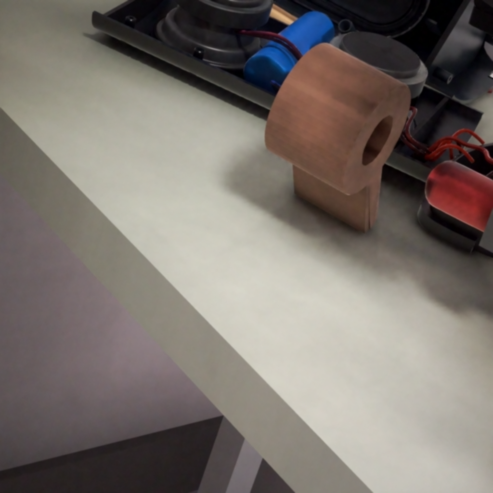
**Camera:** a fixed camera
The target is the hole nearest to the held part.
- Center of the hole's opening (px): (377, 140)
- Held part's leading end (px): (430, 176)
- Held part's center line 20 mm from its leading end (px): (478, 201)
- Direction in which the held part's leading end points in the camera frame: [-0.81, -0.47, 0.34]
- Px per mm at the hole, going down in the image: 2.8
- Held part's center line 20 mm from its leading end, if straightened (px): (477, 202)
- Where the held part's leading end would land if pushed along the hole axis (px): (374, 146)
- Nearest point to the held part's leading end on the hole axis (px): (432, 170)
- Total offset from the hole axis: 0.23 cm
